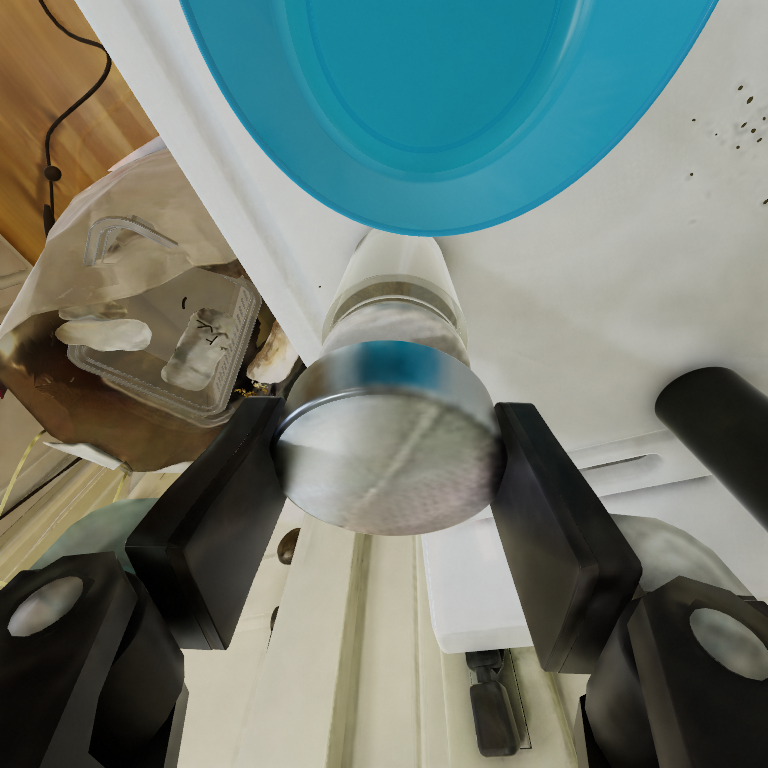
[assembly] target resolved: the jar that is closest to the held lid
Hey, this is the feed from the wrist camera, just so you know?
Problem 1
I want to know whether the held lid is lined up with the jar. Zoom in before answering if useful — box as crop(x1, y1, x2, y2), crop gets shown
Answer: crop(260, 220, 570, 530)
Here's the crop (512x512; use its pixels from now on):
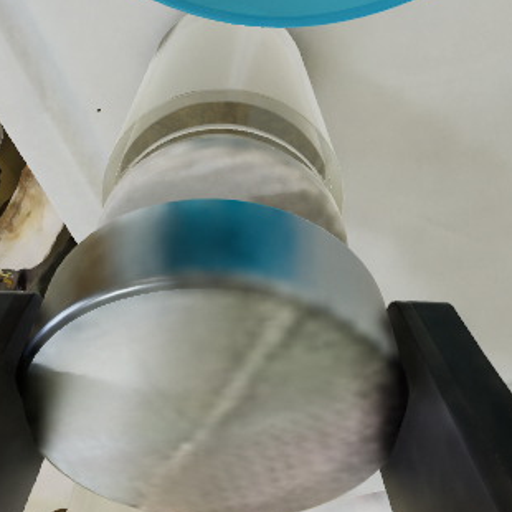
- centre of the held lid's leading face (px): [213, 339]
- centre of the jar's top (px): [218, 273]
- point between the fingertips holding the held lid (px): [213, 349]
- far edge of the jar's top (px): [214, 366]
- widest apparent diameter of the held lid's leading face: 340 px
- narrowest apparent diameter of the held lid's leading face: 242 px
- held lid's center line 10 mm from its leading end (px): [210, 399]
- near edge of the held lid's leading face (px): [219, 195]
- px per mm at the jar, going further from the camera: 5.4
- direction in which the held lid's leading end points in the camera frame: [0.05, -0.63, 0.77]
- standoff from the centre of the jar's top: 12.7 mm
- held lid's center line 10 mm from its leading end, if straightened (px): [210, 396]
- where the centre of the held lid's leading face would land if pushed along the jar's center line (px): [216, 282]
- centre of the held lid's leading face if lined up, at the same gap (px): [216, 329]
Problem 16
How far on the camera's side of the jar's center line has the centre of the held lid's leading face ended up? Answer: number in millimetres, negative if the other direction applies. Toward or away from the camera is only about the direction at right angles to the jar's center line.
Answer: -1.8
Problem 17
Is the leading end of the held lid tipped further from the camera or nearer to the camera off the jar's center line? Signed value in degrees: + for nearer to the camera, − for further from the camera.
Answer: 4
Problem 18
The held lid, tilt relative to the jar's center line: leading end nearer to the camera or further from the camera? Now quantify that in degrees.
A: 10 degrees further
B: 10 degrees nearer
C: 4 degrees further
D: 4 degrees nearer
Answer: D
